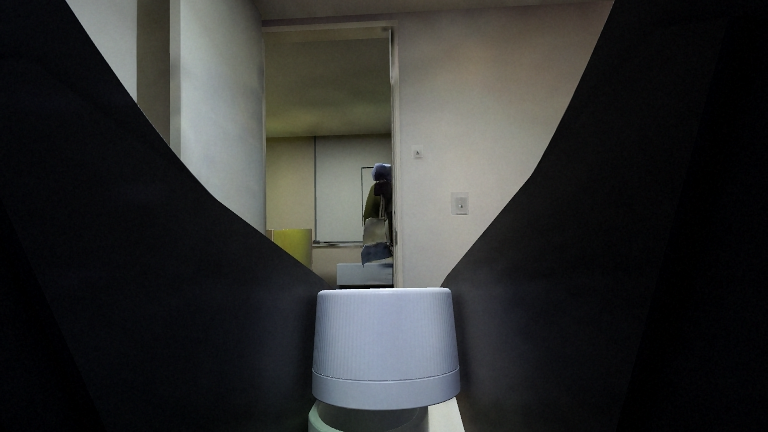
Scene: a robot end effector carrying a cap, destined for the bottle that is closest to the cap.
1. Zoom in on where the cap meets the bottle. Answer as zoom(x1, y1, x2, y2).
zoom(290, 152, 570, 432)
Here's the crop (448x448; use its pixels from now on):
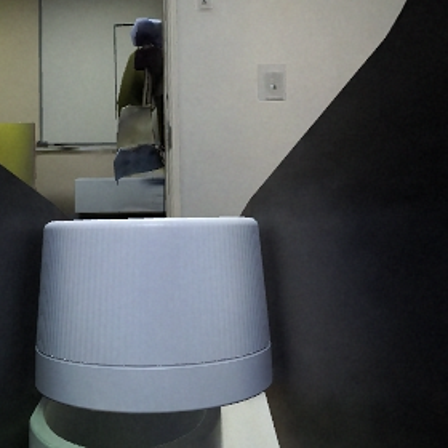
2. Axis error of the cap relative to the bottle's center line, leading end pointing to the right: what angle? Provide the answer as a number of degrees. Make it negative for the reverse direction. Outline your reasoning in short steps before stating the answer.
Leading end at [154, 377]
20 mm back along its center line: [150, 223]
If it were straight, that would be at [151, 226]
The difference has a component of 0.4 px to the right
At about 7.3 px/mm, that's 0.4 / 7.3 = 0.1 mm
Its back end leans asin(0.1 / 20) = 0° that way
So: 0
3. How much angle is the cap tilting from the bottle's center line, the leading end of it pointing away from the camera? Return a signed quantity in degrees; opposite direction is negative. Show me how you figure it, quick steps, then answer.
If it were straight, the cap would be seen about 66° from end-on
It's seen about 77° from end-on
Its back end leans 77 - 66 = 11° further from the camera, so its leading end points nearer to the camera
So: -11
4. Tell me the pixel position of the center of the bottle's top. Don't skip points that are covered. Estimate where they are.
[125, 403]
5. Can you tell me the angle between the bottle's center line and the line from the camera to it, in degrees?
64 degrees
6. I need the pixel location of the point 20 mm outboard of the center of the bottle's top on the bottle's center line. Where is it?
[123, 251]
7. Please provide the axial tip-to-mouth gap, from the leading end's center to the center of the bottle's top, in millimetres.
3.3 mm
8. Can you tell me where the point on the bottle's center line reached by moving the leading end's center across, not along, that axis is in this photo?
[125, 378]
